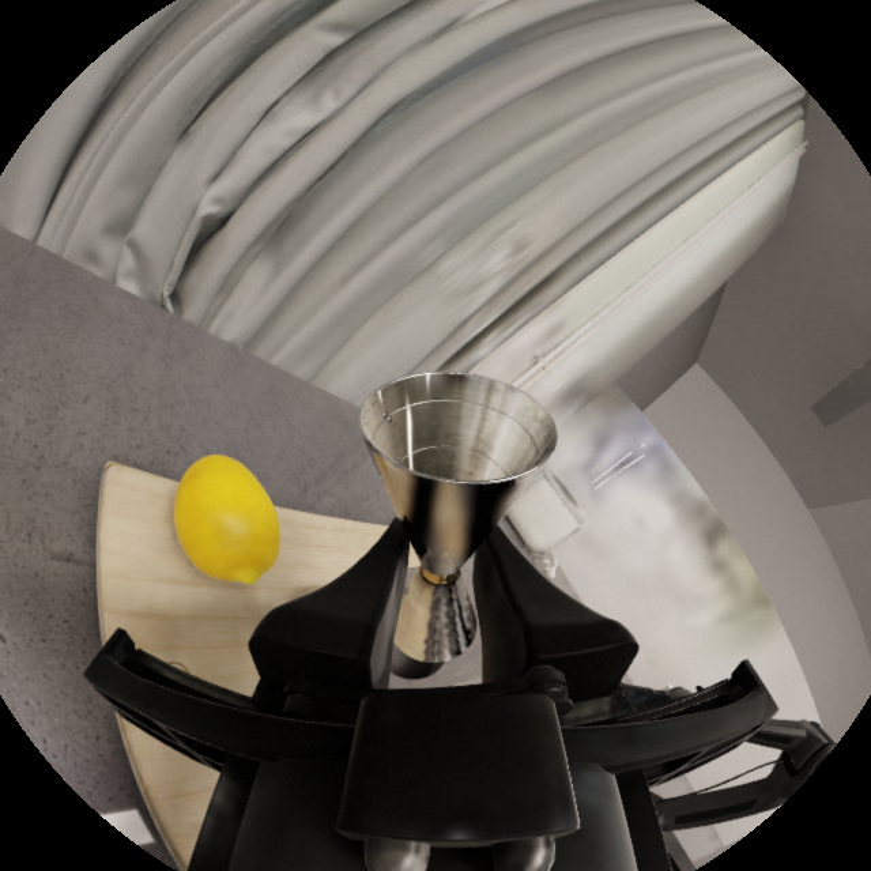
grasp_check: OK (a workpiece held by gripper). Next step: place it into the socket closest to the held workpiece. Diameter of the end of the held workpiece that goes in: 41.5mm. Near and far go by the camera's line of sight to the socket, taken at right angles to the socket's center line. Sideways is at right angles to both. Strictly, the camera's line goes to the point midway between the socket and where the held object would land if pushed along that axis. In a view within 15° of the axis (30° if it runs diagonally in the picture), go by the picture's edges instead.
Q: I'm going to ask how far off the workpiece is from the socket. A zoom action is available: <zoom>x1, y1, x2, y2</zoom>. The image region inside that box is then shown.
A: <zoom>310, 350, 690, 730</zoom>
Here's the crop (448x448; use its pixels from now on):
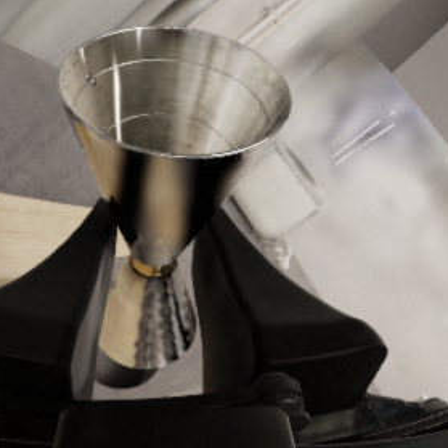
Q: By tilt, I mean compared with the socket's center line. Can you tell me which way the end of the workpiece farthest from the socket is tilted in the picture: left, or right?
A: Left
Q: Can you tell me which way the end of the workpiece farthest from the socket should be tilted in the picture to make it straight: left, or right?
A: Right
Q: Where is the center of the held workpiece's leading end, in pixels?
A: (144, 321)
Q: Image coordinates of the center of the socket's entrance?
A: (119, 347)
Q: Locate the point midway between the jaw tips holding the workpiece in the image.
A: (156, 223)
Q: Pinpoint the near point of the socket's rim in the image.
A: (94, 380)
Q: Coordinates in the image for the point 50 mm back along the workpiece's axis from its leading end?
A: (153, 255)
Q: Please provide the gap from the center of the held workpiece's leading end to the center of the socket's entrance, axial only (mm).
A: 39.1 mm
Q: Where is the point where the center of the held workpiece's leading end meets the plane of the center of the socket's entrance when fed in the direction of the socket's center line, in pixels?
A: (123, 349)
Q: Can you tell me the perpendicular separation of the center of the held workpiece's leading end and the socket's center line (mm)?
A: 2.2 mm
